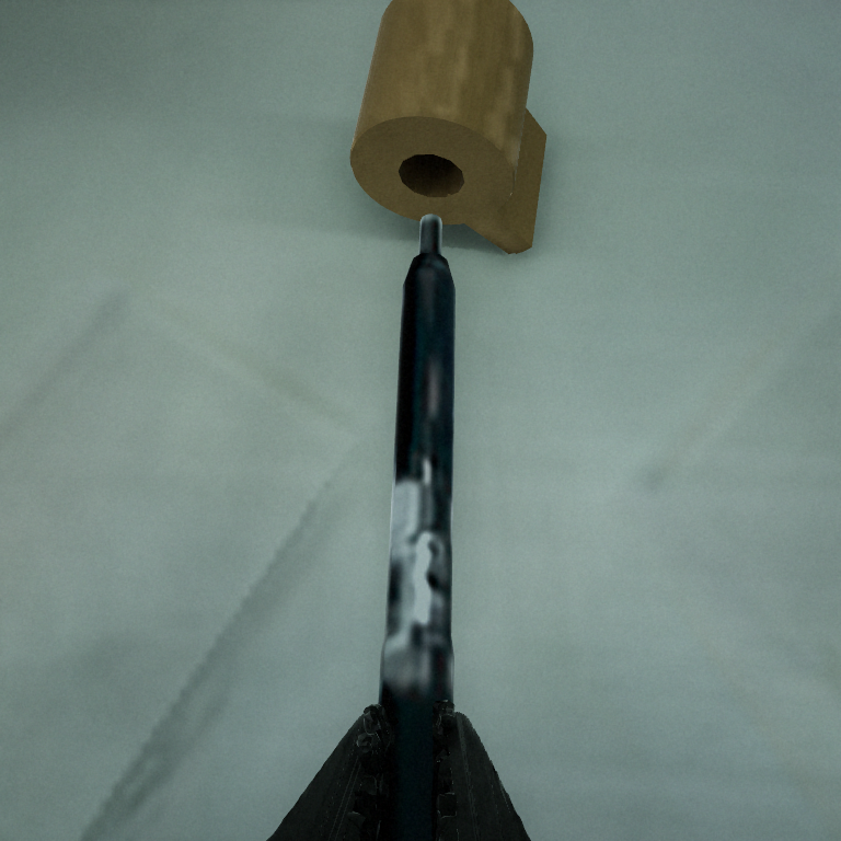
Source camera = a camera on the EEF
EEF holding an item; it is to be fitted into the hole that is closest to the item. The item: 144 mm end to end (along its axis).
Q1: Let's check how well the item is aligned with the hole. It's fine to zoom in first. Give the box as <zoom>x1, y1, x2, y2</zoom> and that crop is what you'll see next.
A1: <zoom>280, 150, 560, 430</zoom>
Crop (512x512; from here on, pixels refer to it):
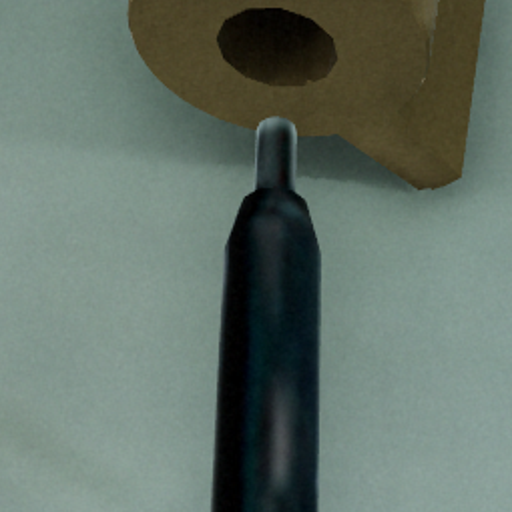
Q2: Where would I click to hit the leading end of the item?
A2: (276, 130)
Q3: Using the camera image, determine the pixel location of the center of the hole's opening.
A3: (276, 49)
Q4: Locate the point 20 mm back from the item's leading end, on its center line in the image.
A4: (272, 272)
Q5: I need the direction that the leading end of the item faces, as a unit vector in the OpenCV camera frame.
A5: [0.03, -0.90, 0.43]
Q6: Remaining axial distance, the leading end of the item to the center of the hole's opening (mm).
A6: 10 mm
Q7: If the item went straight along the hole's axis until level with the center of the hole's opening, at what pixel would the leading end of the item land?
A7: (290, 54)
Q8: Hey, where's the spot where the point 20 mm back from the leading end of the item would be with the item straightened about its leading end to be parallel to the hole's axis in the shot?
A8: (247, 286)
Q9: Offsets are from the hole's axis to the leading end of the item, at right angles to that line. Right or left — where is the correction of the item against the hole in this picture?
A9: Left
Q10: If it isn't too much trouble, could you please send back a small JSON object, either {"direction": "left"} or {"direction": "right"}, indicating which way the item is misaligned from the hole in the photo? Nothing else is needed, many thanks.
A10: {"direction": "right"}
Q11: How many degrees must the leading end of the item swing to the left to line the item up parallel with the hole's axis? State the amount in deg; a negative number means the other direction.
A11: -7
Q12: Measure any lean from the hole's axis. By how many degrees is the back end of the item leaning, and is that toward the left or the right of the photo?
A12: 7°, toward the right.
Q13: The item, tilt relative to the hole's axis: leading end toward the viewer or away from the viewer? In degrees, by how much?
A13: 10° away
